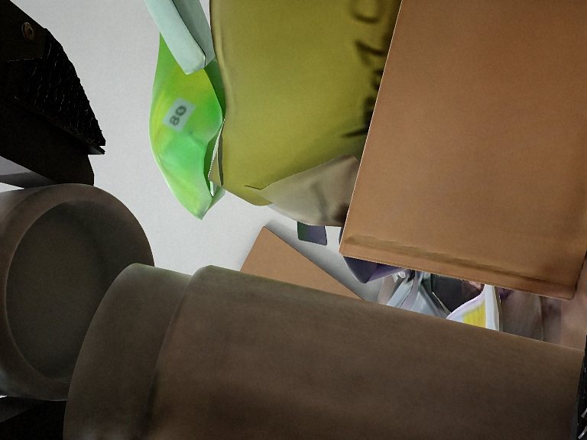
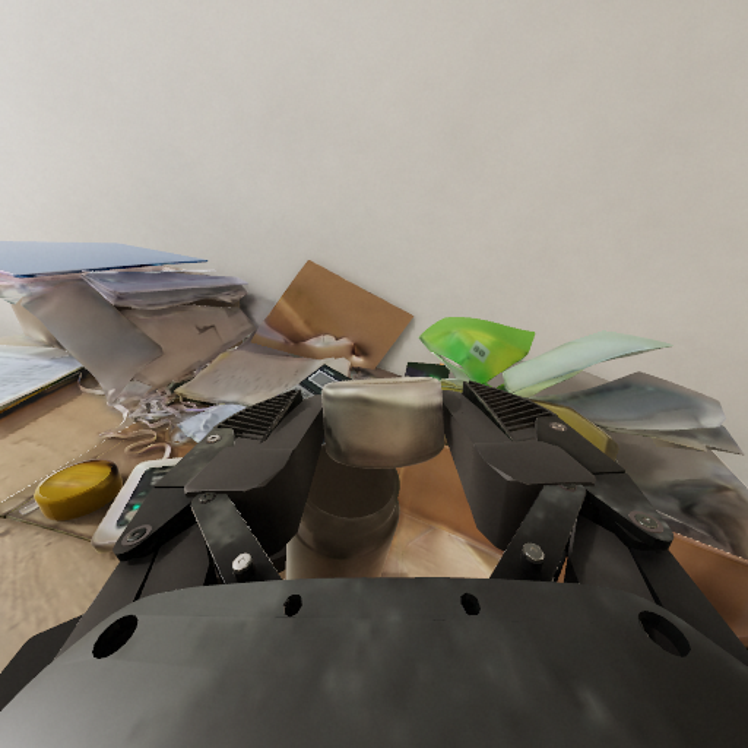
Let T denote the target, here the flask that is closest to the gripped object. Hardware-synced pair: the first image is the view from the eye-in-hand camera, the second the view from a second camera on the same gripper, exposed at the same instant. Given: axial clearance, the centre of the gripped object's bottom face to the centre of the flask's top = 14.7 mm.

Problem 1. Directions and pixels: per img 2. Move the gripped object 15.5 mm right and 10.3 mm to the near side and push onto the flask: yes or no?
No. That move goes the wrong way. Swing the gripped object's tail end 14° right and 24° to the near side, pivoting on its leading end. Move the gripped object 15.5 mm left and 10.3 mm to the near side. Then slide it straight on.
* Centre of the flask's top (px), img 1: [112, 361]
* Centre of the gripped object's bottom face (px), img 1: [88, 289]
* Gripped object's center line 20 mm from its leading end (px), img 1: [40, 289]
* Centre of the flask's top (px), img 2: [349, 475]
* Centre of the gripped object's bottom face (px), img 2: [384, 447]
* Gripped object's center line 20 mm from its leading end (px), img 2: [382, 409]
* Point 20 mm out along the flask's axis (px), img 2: [354, 446]
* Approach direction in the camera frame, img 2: [-0.15, 0.89, 0.44]
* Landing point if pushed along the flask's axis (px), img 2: [380, 467]
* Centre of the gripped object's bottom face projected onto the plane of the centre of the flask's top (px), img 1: [137, 300]
